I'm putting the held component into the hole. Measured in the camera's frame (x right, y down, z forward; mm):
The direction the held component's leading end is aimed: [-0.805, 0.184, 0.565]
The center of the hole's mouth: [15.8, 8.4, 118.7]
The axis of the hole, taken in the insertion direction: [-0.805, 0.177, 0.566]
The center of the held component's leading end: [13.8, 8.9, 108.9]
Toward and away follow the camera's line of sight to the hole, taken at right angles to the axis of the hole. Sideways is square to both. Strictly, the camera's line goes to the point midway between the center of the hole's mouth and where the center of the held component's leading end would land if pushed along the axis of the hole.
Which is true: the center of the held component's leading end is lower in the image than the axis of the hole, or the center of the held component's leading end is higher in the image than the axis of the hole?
Lower

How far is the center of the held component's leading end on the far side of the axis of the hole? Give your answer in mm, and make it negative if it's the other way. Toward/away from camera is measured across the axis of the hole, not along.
-9.1

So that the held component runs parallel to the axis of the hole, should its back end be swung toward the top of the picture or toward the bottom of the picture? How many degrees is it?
0°
